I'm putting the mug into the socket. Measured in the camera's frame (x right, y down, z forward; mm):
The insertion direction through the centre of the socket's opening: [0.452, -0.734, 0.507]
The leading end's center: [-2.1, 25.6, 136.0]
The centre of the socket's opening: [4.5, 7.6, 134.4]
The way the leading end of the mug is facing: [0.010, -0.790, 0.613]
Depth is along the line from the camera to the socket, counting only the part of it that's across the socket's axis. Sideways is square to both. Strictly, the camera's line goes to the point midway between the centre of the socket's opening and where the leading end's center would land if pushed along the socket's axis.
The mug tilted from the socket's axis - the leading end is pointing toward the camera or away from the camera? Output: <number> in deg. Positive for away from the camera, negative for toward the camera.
10

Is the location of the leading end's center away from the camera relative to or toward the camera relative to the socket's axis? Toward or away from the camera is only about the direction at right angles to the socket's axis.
Away

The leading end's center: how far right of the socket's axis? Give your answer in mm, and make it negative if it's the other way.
3

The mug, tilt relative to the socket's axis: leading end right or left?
Left
